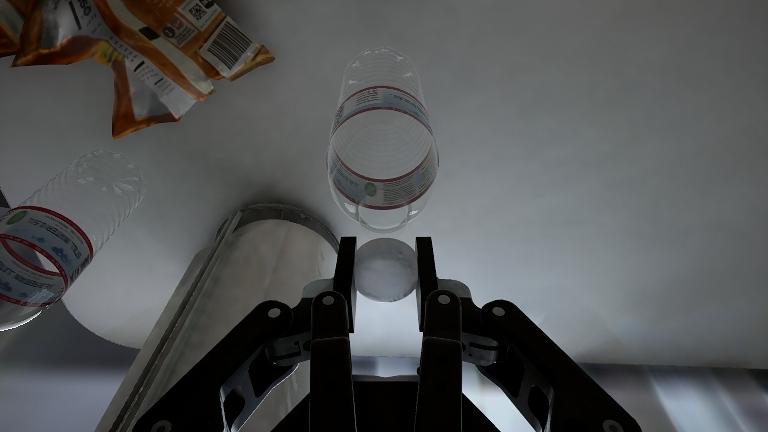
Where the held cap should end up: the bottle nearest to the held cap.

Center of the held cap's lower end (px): (385, 262)
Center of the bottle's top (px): (382, 222)
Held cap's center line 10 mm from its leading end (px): (385, 278)
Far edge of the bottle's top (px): (382, 242)
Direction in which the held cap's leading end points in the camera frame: [0.01, -0.57, 0.82]
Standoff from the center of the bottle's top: 20.2 mm
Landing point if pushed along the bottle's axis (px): (386, 234)
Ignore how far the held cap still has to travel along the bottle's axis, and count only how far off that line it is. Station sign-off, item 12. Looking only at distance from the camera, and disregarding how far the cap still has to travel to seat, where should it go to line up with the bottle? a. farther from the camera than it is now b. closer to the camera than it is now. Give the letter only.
b
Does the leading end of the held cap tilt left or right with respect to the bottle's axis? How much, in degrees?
0 degrees
